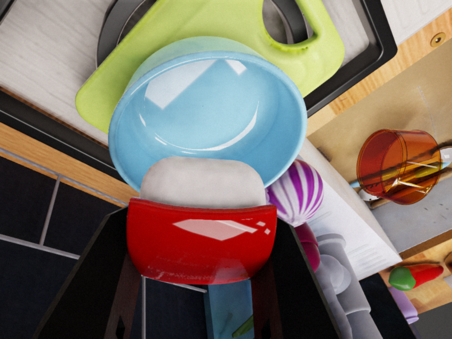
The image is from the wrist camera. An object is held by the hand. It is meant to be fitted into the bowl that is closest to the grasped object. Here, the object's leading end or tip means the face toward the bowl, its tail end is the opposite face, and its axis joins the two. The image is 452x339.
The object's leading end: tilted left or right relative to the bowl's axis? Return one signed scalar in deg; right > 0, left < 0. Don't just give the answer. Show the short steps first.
Leading end at (202, 191)
20 mm back along its center line: (199, 251)
If it were straight, that would be at (211, 243)
The difference has a component of 14.4 px left
At about 3.38 px/mm, that's 14.4 / 3.38 = 4.3 mm
Its tail end leans asin(4.3 / 20) = 12° that way, so its leading end points right
Answer: 12
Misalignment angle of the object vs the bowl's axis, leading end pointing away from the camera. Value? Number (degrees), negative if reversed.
-13
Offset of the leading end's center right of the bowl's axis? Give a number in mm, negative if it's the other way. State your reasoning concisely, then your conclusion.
Leading end at (202, 191), bowl at (213, 149)
Gap along the axis ≈ 21.3 mm
Pushed straight in, it lands at (194, 149)
Its miss has a component of 18.2 px left
Scale that way ≈ 2.57 px/mm
Offset = 18.2 / 2.57 = 7.1 mm
Answer: -7.1
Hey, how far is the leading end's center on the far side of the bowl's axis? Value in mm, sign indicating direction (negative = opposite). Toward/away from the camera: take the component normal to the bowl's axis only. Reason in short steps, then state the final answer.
Leading end at (202, 191), bowl at (213, 149)
Gap along the axis ≈ 21.3 mm
Pushed straight in, it lands at (194, 149)
Its miss has a component of 3.1 px toward the camera
Scale that way ≈ 1.9 px/mm
Offset = 3.1 / 1.9 = 1.6 mm
Answer: -1.6
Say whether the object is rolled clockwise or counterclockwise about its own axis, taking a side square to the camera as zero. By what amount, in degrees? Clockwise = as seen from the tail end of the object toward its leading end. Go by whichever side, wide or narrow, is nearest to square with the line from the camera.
Clockwise, 1°
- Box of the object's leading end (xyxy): [159, 150, 251, 218]
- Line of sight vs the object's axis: 64°
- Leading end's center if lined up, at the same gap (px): (223, 190)
